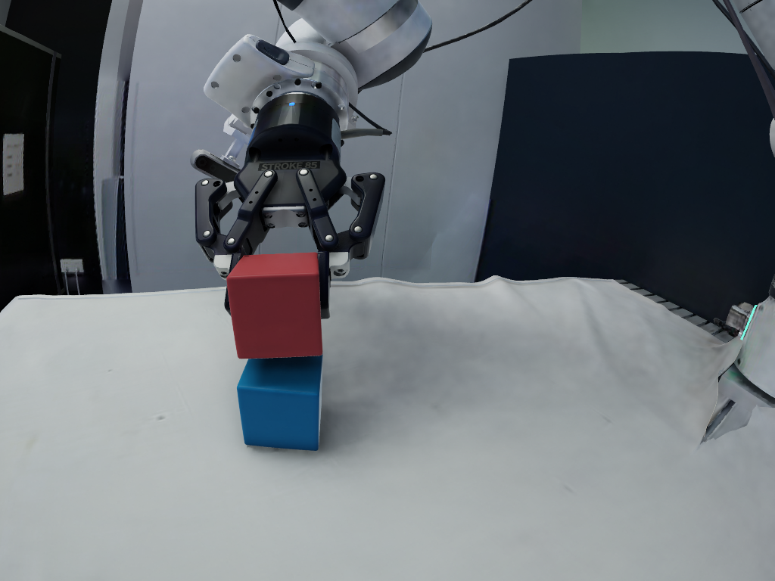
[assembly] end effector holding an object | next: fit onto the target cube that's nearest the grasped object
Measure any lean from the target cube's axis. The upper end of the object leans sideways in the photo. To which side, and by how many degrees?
Left, 5°

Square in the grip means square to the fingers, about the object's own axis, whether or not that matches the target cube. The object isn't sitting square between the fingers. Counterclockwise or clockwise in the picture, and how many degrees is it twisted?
Counterclockwise, 5°

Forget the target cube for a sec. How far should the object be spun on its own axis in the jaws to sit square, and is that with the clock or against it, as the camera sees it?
5 degrees with the clock

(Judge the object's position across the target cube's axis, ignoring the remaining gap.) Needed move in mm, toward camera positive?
5.4 mm

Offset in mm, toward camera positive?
-5.4 mm

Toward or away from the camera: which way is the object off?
Away from the camera

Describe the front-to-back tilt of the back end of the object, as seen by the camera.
Leaning away from the camera

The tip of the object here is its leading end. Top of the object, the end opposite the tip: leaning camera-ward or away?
Away

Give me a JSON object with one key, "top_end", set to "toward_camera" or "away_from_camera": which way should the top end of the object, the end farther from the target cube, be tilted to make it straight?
{"top_end": "toward_camera"}

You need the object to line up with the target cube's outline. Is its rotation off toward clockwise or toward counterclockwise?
It's off toward counterclockwise.

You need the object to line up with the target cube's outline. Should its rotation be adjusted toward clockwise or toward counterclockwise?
It should be adjusted toward clockwise.
